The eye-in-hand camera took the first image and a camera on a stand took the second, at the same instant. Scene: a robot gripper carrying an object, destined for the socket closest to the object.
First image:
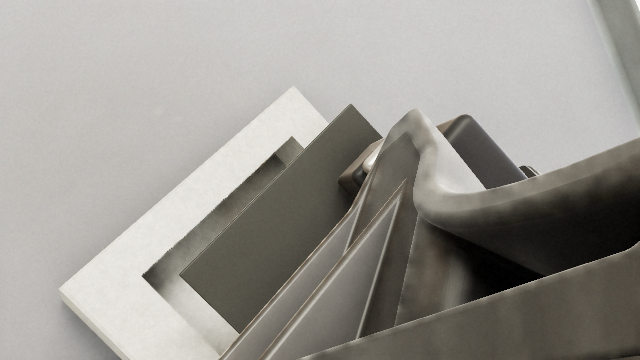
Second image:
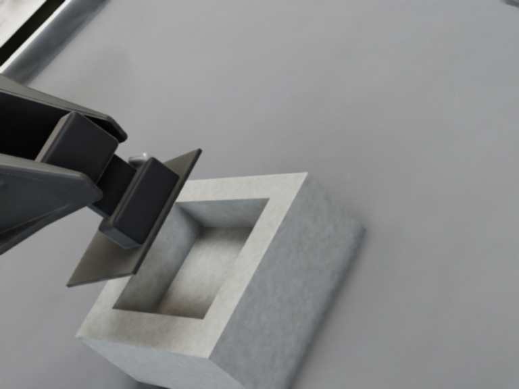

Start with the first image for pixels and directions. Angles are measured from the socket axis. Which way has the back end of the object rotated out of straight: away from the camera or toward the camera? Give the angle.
Toward the camera, 7.9°

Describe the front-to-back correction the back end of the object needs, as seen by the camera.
Leaning away from the camera

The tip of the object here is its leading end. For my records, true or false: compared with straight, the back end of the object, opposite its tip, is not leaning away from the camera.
True

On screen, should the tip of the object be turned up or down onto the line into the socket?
down

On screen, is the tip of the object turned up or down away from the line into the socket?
up

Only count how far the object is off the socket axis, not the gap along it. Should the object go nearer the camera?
Yes

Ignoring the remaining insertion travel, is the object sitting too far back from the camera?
Yes.

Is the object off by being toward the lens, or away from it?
Away from the lens, 4.6 mm.

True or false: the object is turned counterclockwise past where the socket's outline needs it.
True

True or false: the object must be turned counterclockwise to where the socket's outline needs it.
False

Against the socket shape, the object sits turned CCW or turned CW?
CCW

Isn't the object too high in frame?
No

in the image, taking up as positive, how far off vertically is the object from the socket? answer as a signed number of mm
-3.8 mm
